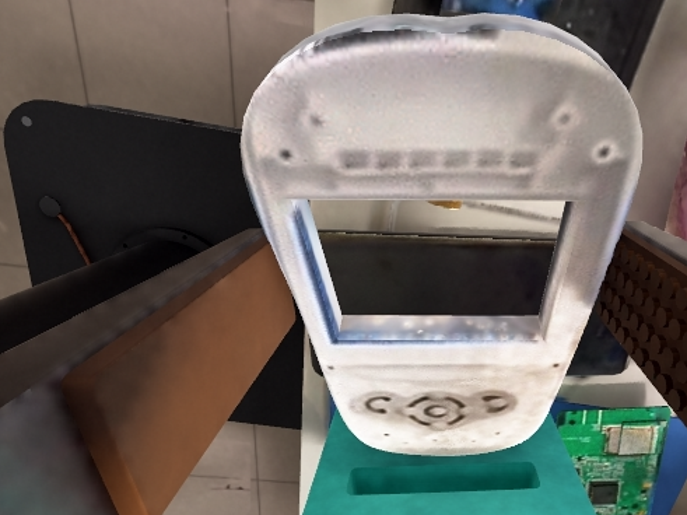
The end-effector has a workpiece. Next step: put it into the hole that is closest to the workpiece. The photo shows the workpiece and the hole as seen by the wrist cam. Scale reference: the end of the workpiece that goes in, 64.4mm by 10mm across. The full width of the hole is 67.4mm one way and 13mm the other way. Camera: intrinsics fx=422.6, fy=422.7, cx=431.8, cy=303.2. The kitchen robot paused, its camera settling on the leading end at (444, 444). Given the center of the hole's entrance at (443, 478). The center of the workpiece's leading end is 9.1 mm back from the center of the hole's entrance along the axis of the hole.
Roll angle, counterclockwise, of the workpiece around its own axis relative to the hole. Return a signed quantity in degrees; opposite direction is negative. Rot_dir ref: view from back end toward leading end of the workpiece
-1.7

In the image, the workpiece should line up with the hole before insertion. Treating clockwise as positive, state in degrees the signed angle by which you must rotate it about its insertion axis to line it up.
-1.7°

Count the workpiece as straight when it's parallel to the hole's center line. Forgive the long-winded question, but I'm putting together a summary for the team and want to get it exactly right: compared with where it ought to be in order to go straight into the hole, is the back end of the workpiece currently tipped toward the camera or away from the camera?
Toward

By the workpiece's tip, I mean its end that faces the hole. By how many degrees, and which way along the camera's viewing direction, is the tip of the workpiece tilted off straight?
24.4° away from the camera

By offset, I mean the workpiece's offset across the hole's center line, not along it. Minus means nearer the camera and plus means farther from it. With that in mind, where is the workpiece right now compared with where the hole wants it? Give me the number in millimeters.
+6.7 mm

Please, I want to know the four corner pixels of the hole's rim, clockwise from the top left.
(350, 467), (533, 461), (542, 488), (344, 495)

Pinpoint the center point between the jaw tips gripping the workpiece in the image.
(442, 263)

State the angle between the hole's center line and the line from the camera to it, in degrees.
45.7

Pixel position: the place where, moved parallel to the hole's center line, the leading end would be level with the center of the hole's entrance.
(445, 464)
